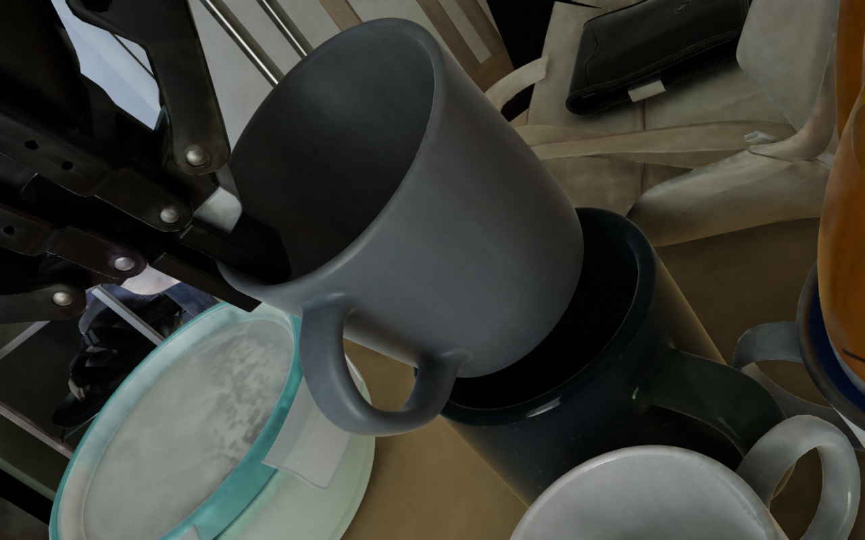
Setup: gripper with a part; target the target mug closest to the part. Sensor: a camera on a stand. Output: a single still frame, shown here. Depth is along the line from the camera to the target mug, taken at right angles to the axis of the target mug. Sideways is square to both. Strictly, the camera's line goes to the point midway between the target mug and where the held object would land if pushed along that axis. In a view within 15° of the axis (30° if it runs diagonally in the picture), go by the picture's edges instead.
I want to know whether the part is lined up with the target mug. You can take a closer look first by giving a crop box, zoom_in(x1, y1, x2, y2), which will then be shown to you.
zoom_in(210, 0, 740, 530)
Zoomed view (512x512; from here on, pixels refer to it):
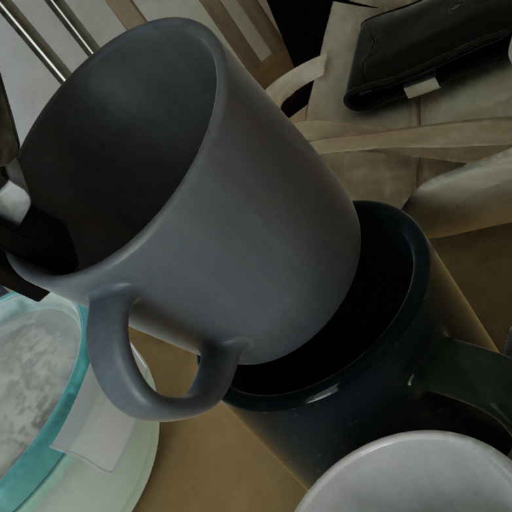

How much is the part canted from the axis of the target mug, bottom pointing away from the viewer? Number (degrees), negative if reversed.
12

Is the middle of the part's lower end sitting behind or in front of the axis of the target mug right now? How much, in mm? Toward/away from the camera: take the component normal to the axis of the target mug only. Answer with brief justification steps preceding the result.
Bottom at (268, 266), target mug at (302, 294)
Gap along the axis ≈ 14.9 mm
Pushed straight in, it lands at (289, 292)
Its miss has a component of 9.0 px away from the viewer
Scale that way ≈ 1.68 px/mm
Offset = 9.0 / 1.68 = 5.4 mm
Answer: 5.4 mm behind

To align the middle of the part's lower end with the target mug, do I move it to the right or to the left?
Right

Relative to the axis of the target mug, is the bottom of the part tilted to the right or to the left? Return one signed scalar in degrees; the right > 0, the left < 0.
10

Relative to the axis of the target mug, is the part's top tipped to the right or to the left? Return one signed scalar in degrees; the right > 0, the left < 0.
-10

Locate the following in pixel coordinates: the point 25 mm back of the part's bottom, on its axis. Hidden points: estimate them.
(226, 235)

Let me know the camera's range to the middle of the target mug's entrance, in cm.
28.6 cm

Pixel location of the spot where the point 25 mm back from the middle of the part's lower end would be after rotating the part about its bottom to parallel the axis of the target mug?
(230, 219)
